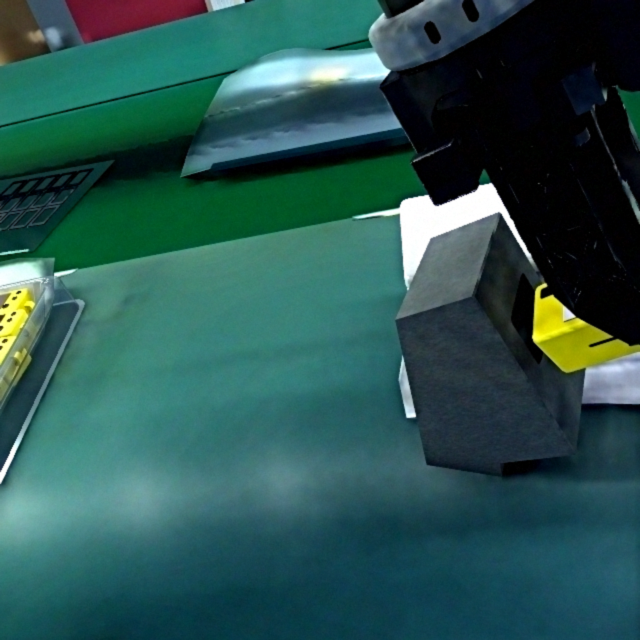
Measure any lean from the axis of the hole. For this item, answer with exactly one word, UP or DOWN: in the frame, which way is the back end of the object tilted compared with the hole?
UP
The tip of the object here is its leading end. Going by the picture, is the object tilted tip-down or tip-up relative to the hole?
tip-down
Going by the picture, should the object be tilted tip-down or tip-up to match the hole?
tip-up
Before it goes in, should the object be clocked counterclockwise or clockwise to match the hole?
clockwise
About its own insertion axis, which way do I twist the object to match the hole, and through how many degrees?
Clockwise, through 9 degrees.
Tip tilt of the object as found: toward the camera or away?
As found, the tip is tilted 4° away from the camera.
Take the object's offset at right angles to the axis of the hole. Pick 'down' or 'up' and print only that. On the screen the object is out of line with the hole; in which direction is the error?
down
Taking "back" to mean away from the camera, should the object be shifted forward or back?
back
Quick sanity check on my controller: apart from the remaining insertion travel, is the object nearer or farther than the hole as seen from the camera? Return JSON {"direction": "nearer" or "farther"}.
{"direction": "nearer"}
